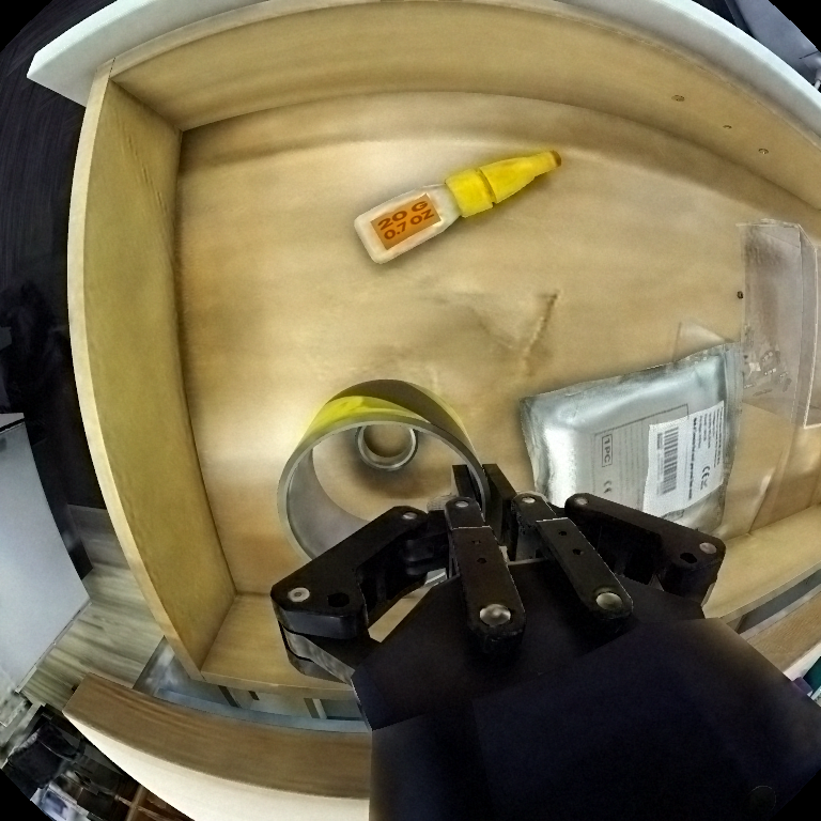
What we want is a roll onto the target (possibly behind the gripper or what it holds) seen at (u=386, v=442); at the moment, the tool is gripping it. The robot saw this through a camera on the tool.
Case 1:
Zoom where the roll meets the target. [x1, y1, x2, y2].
[260, 330, 530, 600]
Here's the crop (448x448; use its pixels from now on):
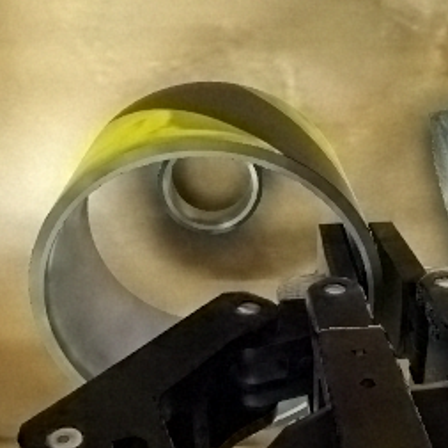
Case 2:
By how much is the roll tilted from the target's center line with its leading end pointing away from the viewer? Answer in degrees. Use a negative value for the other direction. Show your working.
Leading end at (211, 217)
30 mm back along its center line: (207, 265)
If it were straight, that would be at (207, 260)
The difference has a component of 5.1 px away from the viewer
At about 3.33 px/mm, that's 5.1 / 3.33 = 1.5 mm
Its tail end leans asin(1.5 / 30) = 3° that way, so its leading end points toward the viewer
Answer: -3
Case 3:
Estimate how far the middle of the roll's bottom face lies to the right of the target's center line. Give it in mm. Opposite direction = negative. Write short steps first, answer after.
Leading end at (211, 217), target at (210, 185)
Gap along the axis ≈ 11.0 mm
Pushed straight on, it lands at (212, 204)
Its miss has a component of 3.6 px to the right
Scale that way ≈ 3.06 px/mm
Offset = 3.6 / 3.06 = 1.2 mm
Answer: 1.2
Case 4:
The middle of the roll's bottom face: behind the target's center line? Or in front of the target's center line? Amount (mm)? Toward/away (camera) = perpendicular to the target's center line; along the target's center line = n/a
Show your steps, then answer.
Leading end at (211, 217), target at (210, 185)
Gap along the axis ≈ 11.0 mm
Pushed straight on, it lands at (212, 204)
Its miss has a component of 18.4 px away from the viewer
Scale that way ≈ 2.87 px/mm
Offset = 18.4 / 2.87 = 6.4 mm
Answer: behind, 6.4 mm
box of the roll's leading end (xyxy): [75, 81, 347, 330]
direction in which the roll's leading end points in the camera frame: [-0.03, -0.30, 0.95]
